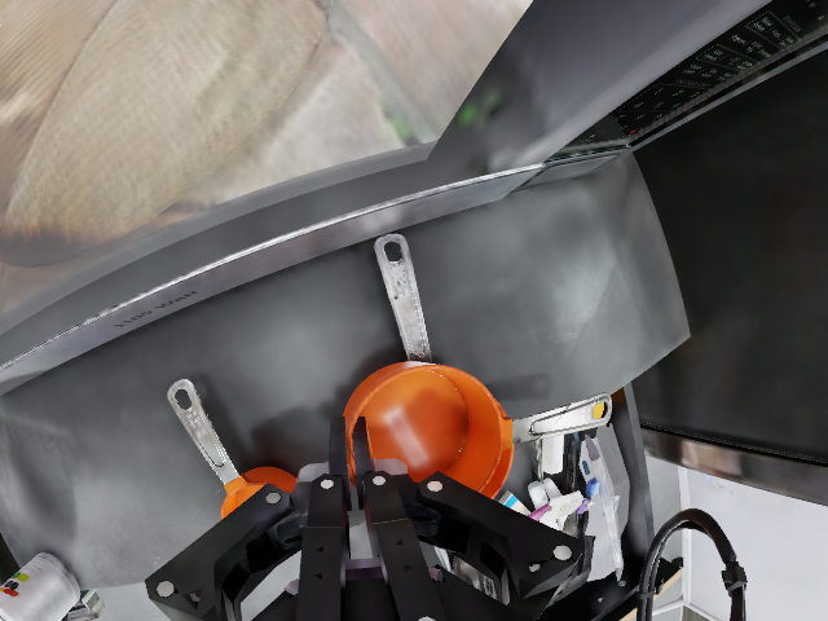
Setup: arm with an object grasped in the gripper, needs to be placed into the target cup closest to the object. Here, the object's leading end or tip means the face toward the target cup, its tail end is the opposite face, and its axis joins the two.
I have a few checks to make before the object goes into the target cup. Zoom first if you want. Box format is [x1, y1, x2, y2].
[220, 191, 650, 621]
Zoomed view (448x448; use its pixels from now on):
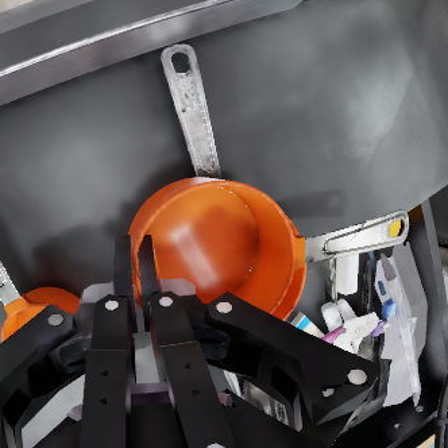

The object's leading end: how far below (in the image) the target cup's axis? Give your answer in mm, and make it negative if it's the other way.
-19.8

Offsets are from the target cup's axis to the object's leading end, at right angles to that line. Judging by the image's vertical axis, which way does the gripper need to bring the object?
Down

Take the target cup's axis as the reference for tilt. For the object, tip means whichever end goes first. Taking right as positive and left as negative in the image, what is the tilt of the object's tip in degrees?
-3°

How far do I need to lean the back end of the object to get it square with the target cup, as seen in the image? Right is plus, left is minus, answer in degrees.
-3°

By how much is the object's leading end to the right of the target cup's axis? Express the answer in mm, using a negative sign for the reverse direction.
-20.5

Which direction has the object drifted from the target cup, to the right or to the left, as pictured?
It has drifted to the left.
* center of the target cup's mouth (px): (233, 277)
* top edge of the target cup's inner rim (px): (233, 200)
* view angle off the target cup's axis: 25°
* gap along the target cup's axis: 4.7 mm
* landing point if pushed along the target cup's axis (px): (195, 244)
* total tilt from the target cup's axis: 3°
